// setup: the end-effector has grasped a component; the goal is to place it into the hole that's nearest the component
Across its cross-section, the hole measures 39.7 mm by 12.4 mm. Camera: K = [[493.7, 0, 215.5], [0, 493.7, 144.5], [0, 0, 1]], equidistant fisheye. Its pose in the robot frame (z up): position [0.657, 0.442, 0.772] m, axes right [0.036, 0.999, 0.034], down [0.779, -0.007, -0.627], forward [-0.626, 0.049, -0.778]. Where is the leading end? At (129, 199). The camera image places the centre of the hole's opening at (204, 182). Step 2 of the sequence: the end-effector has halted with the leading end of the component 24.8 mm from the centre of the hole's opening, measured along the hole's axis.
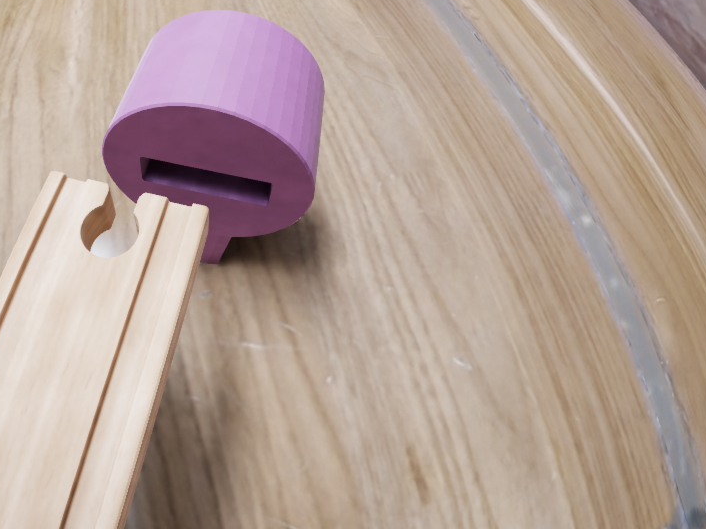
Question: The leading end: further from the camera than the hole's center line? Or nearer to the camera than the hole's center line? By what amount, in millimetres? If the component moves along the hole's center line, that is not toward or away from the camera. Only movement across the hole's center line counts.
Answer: nearer, 20 mm

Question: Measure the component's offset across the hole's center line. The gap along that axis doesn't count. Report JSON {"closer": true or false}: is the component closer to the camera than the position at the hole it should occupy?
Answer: {"closer": true}

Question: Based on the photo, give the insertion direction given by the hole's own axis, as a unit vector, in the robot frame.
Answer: [-0.97, 0.25, 0.00]

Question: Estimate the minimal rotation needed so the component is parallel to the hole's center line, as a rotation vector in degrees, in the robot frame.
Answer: [0, -1, 1]

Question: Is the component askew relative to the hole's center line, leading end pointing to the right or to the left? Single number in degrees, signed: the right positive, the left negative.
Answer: 1
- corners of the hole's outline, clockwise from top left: (139, 156), (273, 183), (267, 206), (142, 180)
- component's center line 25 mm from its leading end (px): (93, 295)
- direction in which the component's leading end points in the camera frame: [0.23, -0.76, 0.61]
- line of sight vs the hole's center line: 56°
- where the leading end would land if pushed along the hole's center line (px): (158, 122)
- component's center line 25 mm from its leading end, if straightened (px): (94, 295)
